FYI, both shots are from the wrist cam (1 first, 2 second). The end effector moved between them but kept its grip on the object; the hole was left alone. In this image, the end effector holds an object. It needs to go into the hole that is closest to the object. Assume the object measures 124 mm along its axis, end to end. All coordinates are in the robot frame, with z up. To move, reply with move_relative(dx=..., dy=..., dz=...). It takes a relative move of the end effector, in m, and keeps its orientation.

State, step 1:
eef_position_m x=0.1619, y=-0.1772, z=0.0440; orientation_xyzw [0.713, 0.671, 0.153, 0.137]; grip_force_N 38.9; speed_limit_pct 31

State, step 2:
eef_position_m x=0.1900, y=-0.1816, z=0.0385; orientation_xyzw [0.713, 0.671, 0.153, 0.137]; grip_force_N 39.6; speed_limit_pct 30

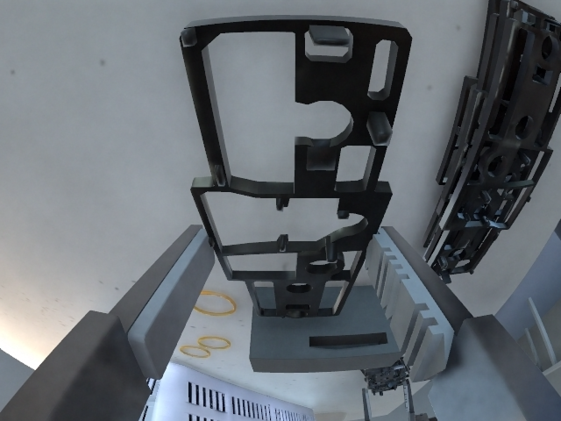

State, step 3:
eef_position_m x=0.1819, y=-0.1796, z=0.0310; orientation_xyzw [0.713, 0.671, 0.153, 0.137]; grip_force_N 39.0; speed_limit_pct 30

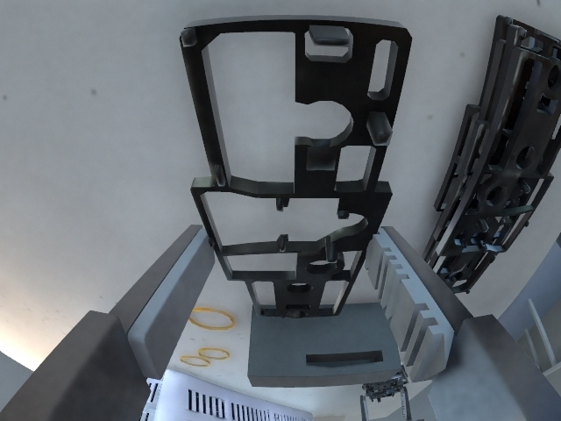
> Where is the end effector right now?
x=0.1819, y=-0.1796, z=0.0310
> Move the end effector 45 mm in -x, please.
move_relative(dx=-0.0450, dy=0.0000, dz=0.0000)
